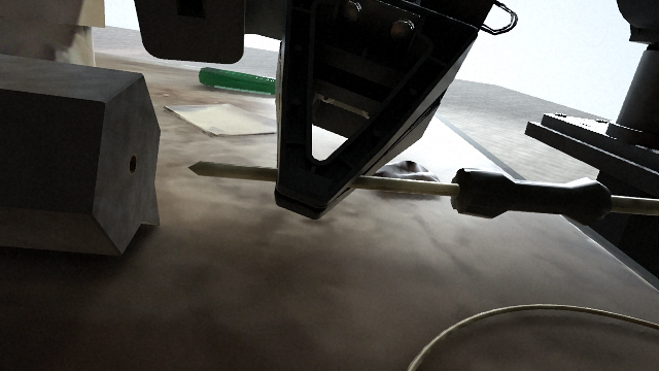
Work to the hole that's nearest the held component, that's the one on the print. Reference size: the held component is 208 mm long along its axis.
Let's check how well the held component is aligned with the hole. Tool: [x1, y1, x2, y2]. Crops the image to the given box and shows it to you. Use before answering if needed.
[100, 90, 280, 270]
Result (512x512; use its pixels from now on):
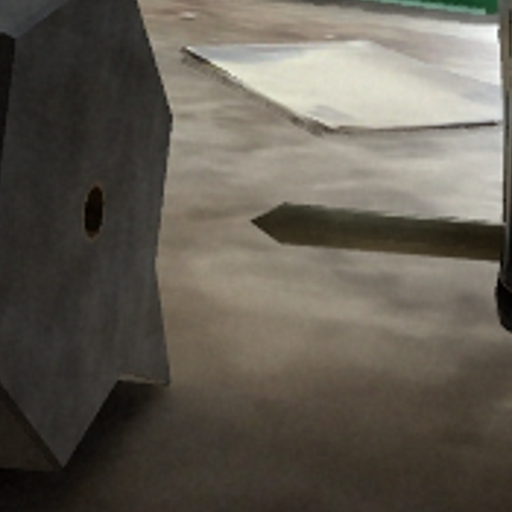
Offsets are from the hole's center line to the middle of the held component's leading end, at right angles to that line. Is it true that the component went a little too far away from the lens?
Yes
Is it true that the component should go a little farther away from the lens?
No
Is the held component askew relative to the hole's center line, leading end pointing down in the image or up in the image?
Down
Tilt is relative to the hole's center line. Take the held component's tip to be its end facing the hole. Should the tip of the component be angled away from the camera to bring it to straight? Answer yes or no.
yes
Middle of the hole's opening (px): (94, 212)
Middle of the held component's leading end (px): (249, 220)
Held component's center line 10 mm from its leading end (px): (358, 230)
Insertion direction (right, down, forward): [-0.99, -0.11, -0.12]
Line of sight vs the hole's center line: 71.1 deg
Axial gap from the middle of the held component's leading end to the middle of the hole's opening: 12.6 mm
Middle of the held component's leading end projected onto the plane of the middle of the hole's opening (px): (110, 205)
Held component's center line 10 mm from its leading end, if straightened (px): (357, 233)
